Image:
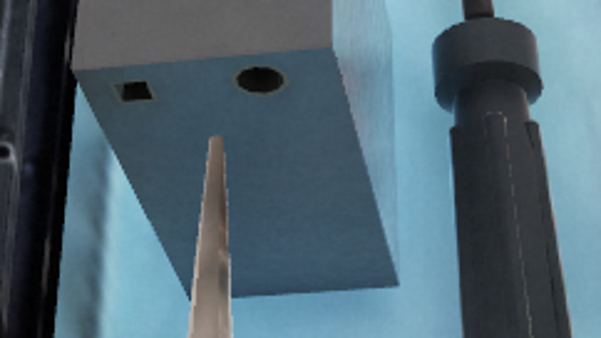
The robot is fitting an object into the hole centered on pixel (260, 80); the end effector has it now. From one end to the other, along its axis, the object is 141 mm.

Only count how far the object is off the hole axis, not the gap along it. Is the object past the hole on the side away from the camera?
No
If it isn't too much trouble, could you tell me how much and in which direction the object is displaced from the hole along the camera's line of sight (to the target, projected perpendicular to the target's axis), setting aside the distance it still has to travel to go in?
3.6 mm toward the camera
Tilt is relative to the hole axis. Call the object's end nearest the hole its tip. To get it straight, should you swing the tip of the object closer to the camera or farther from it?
closer
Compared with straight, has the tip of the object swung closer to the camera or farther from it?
farther
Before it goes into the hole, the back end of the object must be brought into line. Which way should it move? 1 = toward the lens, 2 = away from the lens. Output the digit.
2
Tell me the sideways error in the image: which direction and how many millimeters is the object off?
Left, 5.8 mm
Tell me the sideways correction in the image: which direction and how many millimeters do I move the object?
Right, 5.8 mm
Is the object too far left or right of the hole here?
left
